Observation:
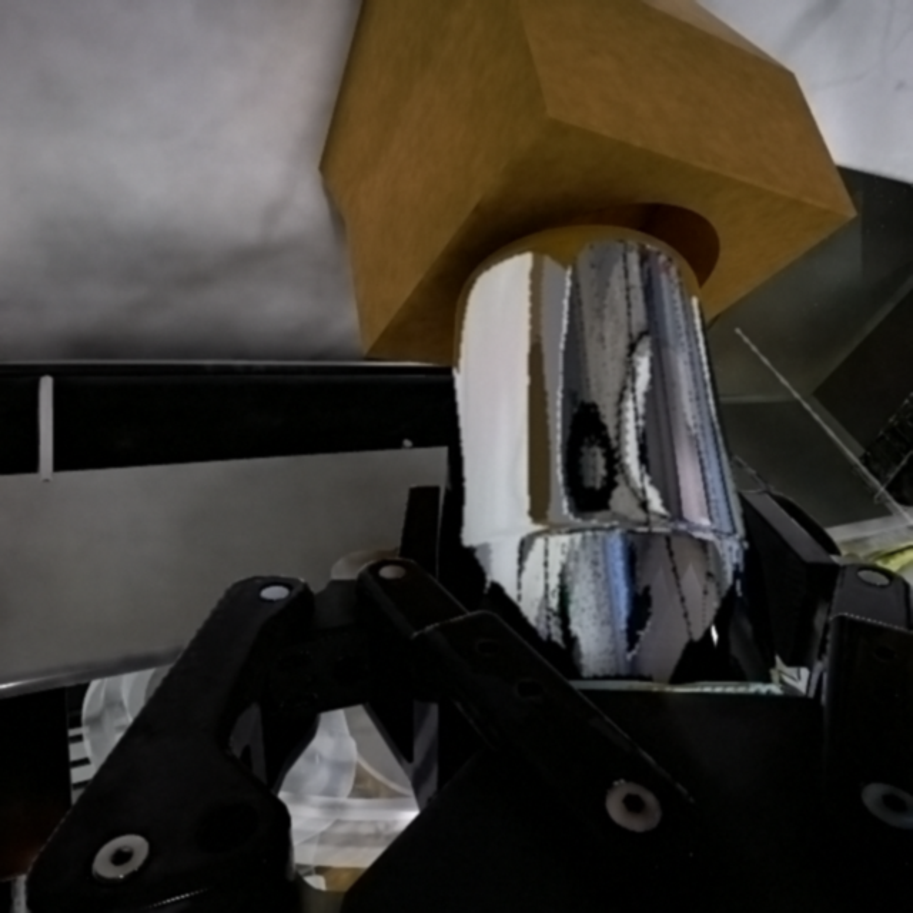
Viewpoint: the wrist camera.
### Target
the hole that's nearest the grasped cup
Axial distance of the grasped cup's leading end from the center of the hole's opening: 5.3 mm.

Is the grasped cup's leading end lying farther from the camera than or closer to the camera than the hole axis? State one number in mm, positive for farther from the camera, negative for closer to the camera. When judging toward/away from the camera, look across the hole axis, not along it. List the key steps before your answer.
Leading end at [573, 290], hole at [593, 288]
Gap along the axis ≈ 5.3 mm
Pushed straight in, it lands at [568, 272]
Its miss has a component of 23.0 px closer to the camera
Scale that way ≈ 2.07 px/mm
Offset = 23.0 / 2.07 = 11.1 mm
Answer: -11.1
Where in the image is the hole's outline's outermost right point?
[719, 249]
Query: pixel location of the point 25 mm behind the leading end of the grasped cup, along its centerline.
[578, 381]
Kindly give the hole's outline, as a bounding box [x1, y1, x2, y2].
[472, 203, 719, 351]
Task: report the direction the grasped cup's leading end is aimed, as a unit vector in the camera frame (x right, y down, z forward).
[0.01, -0.94, 0.35]
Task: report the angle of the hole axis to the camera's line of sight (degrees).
59
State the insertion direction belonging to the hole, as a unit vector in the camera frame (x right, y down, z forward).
[-0.17, -0.92, 0.35]
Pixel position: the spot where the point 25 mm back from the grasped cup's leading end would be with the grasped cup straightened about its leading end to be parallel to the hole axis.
[597, 380]
